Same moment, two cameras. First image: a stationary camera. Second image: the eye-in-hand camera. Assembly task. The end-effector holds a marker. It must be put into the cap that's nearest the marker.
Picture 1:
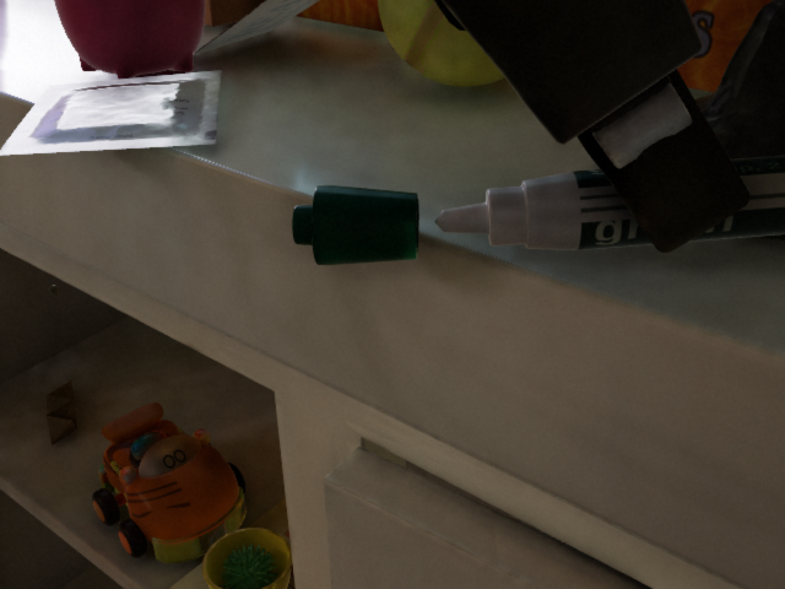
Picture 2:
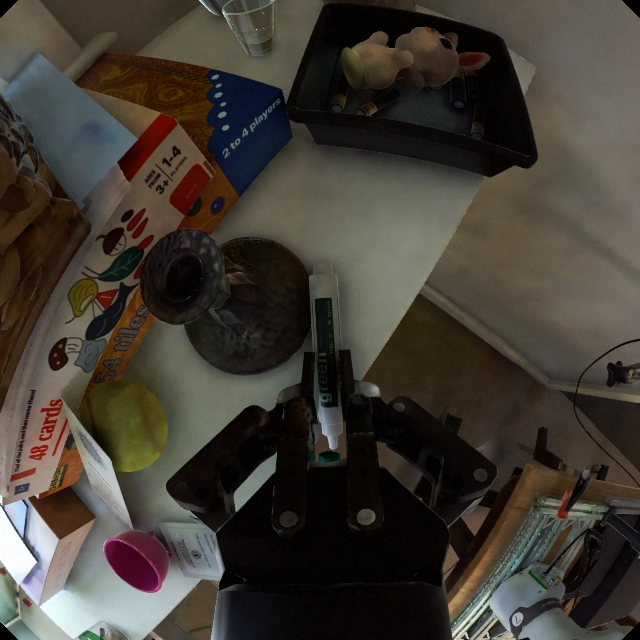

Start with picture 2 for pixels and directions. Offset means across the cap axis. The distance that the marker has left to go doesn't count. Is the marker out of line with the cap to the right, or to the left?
right

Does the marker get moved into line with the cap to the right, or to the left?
left

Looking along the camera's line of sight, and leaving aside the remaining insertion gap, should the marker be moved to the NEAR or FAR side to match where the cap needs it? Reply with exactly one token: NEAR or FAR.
FAR

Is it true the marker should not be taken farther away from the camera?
No

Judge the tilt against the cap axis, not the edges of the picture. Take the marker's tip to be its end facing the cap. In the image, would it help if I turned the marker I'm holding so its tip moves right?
No

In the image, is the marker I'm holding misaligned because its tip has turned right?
Yes

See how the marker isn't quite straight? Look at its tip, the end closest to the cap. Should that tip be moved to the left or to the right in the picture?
Left

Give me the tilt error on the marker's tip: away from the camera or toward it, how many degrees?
Away from the camera, 4°

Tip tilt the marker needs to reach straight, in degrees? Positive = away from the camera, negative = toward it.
-4°

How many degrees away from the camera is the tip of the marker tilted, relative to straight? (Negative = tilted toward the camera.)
4°
